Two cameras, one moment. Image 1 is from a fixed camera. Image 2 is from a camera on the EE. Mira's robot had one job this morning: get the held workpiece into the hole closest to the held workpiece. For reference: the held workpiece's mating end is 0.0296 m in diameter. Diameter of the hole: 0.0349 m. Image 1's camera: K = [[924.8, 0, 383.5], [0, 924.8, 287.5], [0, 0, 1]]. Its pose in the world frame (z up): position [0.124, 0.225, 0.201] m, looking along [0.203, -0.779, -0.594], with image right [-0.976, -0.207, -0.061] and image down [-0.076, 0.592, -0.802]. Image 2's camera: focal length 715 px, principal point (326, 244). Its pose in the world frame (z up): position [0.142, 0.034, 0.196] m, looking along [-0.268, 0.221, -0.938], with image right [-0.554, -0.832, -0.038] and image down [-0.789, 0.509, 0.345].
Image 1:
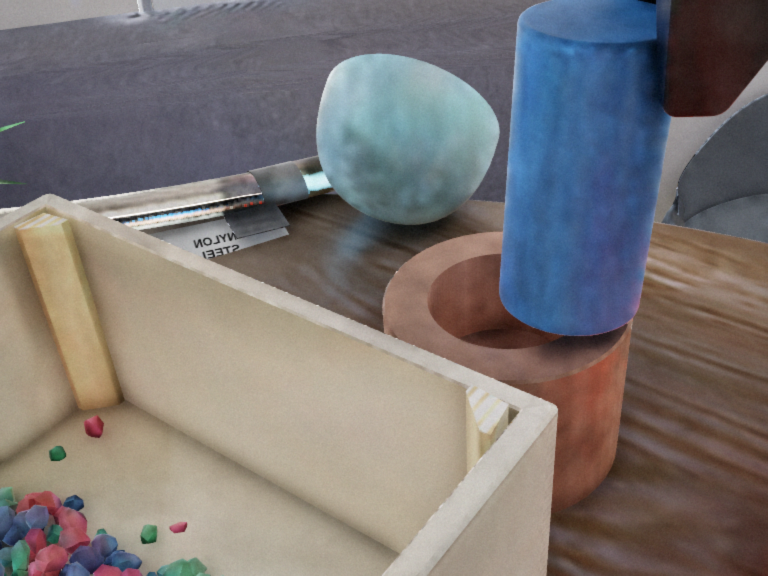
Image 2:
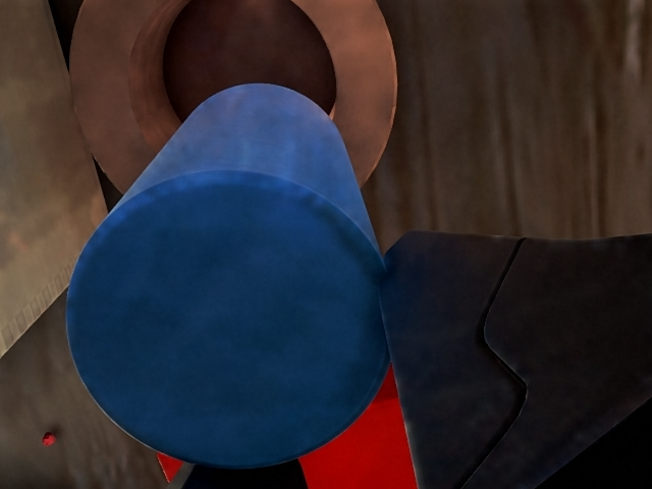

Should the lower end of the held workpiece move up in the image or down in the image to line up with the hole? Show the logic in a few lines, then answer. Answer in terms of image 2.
Leading end at (260, 172), hole at (231, 90)
Gap along the axis ≈ 3.9 mm
Pushed straight in, it lands at (263, 166)
Its miss has a component of 76.1 px down in the image
Scale that way ≈ 5.86 px/mm
Offset = 76.1 / 5.86 = 13.0 mm
Final answer: up
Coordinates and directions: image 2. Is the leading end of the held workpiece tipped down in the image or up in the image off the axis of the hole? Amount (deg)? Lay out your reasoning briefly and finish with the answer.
Leading end at (260, 172)
50 mm back along its center line: (238, 288)
If it were straight, that would be at (199, 294)
The difference has a component of 6.6 px up in the image
At about 9.0 px/mm, that's 6.6 / 9.0 = 0.7 mm
Its tail end leans asin(0.7 / 50) = 1° that way, so its leading end points down in the image
Final answer: 1° down
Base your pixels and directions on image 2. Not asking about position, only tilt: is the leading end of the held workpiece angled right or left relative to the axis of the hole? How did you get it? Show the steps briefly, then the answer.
Leading end at (260, 172)
50 mm back along its center line: (238, 288)
If it were straight, that would be at (199, 294)
The difference has a component of 38.6 px right
At about 9.76 px/mm, that's 38.6 / 9.76 = 4.0 mm
Its tail end leans asin(4.0 / 50) = 5° that way, so its leading end points left
Final answer: left
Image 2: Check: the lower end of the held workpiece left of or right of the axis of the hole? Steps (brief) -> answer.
Leading end at (260, 172), hole at (231, 90)
Gap along the axis ≈ 3.9 mm
Pushed straight in, it lands at (263, 166)
Its miss has a component of 28.6 px right
Scale that way ≈ 5.87 px/mm
Offset = 28.6 / 5.87 = 4.9 mm
Final answer: right
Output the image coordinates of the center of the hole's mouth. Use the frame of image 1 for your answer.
(505, 298)
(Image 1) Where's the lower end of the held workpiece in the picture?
(568, 297)
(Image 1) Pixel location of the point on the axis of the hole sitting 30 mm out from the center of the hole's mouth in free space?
(508, 180)
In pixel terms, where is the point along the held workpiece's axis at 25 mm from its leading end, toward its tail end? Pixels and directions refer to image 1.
(579, 192)
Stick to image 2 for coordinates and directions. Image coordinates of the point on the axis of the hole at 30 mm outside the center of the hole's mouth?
(193, 123)
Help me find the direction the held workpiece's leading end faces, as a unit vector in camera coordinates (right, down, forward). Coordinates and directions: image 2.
[-0.04, -0.33, 0.94]
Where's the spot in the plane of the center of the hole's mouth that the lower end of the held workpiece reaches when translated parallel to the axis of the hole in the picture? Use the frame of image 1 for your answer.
(567, 311)
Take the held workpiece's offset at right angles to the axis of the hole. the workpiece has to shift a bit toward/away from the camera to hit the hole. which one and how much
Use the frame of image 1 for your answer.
away, 3.8 mm
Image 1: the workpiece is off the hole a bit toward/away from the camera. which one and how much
toward, 3.8 mm
